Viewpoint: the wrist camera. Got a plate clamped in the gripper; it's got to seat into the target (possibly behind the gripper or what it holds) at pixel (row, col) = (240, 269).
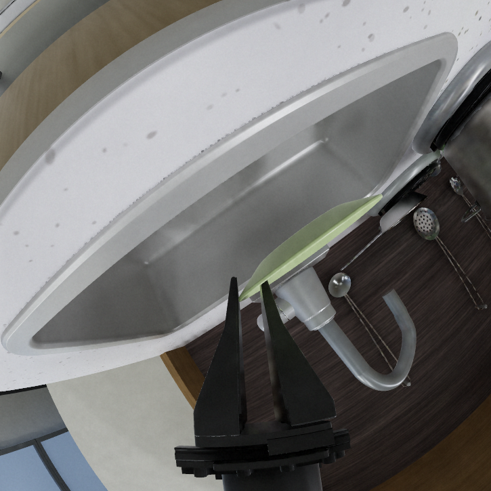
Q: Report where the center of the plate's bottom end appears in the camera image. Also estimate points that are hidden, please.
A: [301, 236]

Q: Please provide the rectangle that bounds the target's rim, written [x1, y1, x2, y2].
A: [20, 53, 453, 349]

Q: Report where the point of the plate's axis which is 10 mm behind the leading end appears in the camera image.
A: [312, 250]

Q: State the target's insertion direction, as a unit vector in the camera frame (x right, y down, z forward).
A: [-0.55, -0.78, 0.29]

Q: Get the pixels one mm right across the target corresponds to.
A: 1.8

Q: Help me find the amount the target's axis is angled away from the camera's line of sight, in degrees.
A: 75°

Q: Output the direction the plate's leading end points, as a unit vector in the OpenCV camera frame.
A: [-0.57, -0.80, 0.20]

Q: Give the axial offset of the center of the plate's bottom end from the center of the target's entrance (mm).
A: 7.3 mm

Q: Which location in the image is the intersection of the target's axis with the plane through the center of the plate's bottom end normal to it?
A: [276, 250]

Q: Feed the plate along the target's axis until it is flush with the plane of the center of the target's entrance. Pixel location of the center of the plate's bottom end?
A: [294, 226]

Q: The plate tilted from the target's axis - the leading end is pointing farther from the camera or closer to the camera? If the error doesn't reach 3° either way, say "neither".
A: closer

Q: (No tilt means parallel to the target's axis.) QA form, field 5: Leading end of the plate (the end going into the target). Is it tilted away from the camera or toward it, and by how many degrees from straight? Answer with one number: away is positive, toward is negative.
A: -5°

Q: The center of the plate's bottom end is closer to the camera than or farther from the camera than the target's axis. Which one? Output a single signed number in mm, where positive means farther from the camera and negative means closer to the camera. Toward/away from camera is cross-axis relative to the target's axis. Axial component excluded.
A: 9.6

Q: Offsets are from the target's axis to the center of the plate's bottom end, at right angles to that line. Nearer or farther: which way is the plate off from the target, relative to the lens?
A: Farther

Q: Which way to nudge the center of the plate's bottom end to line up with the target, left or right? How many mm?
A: left, 15.8 mm

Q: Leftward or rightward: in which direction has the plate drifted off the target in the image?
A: Rightward
